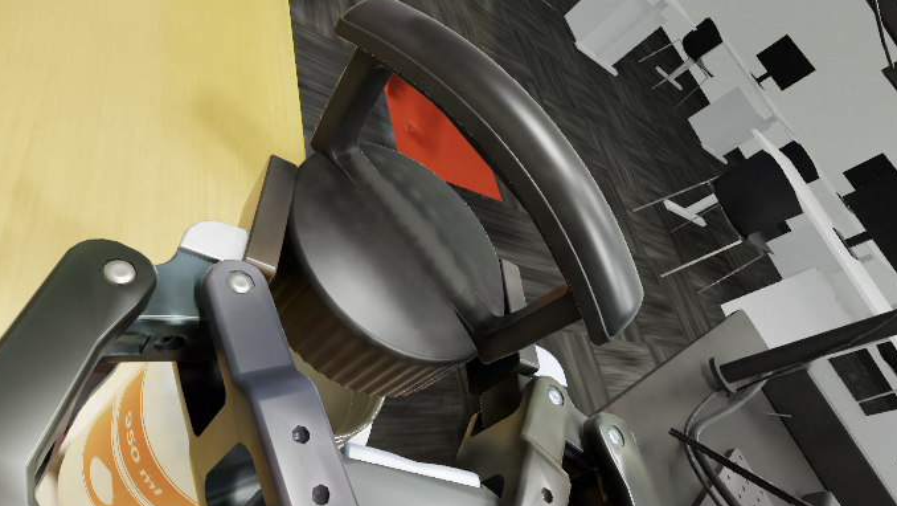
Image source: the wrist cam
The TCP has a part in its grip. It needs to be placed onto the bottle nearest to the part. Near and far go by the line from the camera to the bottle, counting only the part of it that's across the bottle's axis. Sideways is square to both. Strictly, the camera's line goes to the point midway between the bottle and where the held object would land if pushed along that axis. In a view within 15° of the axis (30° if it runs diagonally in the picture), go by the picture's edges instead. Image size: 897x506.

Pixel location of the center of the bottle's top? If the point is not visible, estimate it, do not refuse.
(324, 352)
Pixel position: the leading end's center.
(365, 282)
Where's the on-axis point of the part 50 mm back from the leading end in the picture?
(477, 177)
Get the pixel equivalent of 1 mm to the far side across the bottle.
2.3
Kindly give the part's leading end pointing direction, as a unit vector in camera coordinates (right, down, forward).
[-0.54, 0.51, 0.67]
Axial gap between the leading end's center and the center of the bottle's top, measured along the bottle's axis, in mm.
42 mm
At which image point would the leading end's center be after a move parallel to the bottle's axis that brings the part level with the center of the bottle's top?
(296, 334)
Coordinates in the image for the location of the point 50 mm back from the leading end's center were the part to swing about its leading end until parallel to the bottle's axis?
(491, 189)
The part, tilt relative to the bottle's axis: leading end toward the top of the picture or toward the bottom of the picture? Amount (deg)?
down, 4°
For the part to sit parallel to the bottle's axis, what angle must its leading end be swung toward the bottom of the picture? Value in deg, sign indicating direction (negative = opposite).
-4
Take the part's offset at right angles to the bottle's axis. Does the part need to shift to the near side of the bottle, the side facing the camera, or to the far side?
far
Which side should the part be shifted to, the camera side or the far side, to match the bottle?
The far side, 6 mm.
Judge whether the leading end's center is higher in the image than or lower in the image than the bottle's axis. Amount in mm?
higher, 11 mm
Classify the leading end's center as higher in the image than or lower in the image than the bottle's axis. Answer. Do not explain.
higher
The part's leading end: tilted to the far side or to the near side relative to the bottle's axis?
far side
